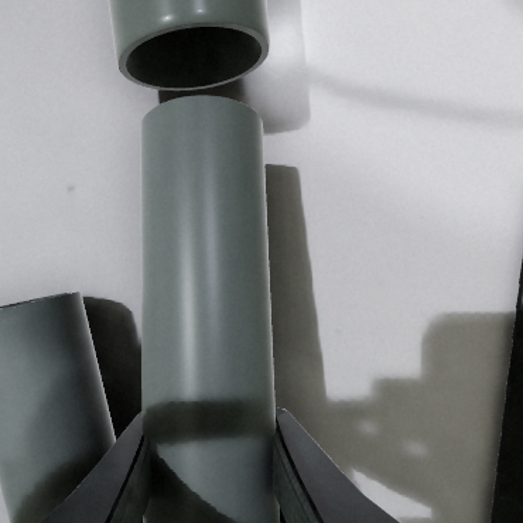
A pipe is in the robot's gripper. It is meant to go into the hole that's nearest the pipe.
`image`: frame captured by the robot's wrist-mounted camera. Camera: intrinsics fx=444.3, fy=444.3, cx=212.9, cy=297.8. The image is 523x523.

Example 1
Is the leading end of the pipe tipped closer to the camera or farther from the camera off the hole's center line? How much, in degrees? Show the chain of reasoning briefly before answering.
If it were straight, the pipe would be seen about 75° from end-on
It's seen about 62° from end-on
Its tail end leans 75 - 62 = 13° closer to the camera, so its leading end points farther from the camera
Final answer: 13° farther

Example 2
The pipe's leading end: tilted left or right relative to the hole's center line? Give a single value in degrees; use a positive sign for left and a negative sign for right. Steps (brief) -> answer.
Leading end at [201, 129]
50 mm back along its center line: [207, 362]
If it were straight, that would be at [227, 354]
The difference has a component of 19.4 px left
At about 4.64 px/mm, that's 19.4 / 4.64 = 4.2 mm
Its tail end leans asin(4.2 / 50) = 5° that way, so its leading end points right
Final answer: -5

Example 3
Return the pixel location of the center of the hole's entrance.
[194, 60]

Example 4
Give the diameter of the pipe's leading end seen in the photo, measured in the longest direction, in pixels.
123

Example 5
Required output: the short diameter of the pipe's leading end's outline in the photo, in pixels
62

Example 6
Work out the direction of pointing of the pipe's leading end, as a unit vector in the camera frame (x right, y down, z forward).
[-0.03, -0.99, 0.13]

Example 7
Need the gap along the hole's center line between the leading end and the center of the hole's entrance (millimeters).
13.6

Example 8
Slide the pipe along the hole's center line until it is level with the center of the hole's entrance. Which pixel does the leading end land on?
[194, 64]
